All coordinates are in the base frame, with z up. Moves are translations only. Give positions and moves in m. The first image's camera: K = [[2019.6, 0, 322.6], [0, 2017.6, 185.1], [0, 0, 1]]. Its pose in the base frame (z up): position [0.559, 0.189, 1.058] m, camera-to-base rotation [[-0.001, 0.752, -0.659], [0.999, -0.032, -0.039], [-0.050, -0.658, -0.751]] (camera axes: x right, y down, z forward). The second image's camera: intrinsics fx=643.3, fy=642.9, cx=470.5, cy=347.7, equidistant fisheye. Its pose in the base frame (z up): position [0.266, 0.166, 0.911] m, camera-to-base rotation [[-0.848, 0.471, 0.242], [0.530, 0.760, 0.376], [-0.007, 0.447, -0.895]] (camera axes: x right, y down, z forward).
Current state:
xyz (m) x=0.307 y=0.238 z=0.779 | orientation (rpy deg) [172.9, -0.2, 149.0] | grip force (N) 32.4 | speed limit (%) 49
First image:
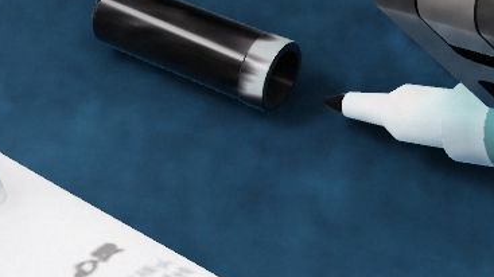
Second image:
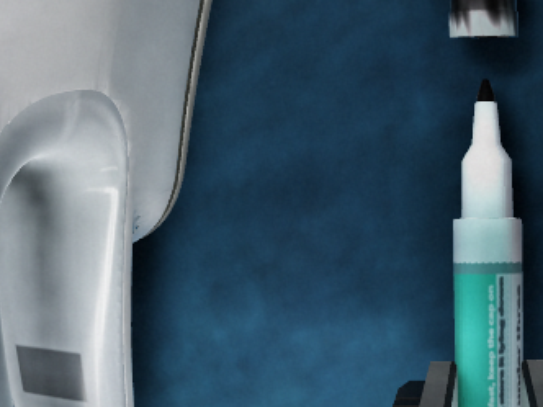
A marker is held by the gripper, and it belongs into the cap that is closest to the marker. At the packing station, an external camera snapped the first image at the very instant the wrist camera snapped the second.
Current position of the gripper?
x=0.307 y=0.238 z=0.779

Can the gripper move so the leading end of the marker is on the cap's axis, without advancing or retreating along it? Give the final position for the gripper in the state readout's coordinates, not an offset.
x=0.307 y=0.238 z=0.781

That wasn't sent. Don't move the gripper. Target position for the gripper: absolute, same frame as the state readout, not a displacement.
x=0.307 y=0.238 z=0.779
